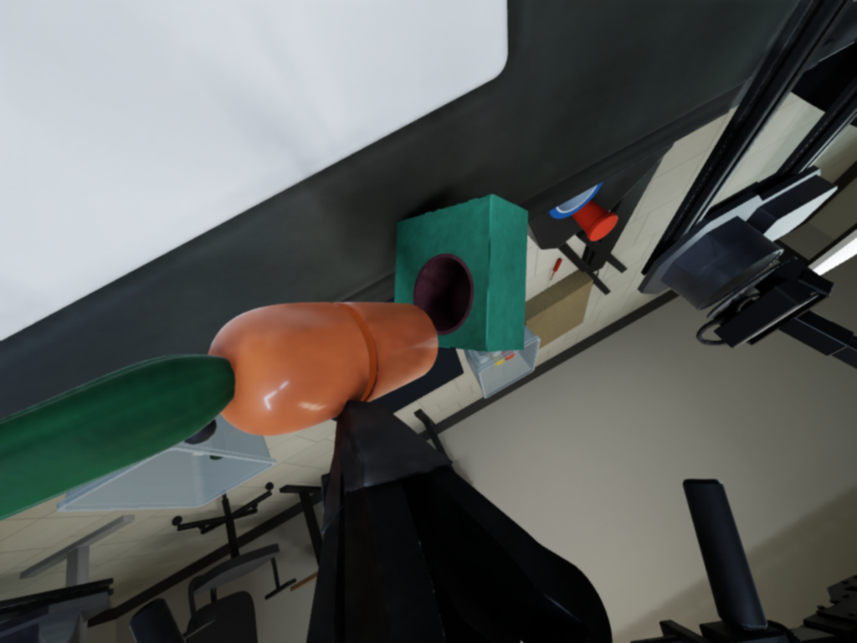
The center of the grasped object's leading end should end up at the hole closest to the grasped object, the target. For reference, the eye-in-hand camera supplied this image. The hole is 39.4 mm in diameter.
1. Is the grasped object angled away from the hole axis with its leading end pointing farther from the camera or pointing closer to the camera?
farther
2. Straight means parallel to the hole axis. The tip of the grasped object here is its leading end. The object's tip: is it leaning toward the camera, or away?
away
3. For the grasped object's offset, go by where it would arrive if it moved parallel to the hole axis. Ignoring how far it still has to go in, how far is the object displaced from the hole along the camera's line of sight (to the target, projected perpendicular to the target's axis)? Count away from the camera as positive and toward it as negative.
-9.7 mm
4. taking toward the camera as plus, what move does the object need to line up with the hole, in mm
-9.7 mm
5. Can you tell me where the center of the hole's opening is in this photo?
(440, 294)
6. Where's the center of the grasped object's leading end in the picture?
(406, 340)
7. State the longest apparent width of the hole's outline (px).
74
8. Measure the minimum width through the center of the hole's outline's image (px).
54
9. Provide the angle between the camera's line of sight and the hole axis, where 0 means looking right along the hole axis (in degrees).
44
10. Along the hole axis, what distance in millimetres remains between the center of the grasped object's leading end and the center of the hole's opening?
30.6 mm
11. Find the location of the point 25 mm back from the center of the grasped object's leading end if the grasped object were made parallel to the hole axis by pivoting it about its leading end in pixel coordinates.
(358, 341)
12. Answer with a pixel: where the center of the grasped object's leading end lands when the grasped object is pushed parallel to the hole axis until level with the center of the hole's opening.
(452, 340)
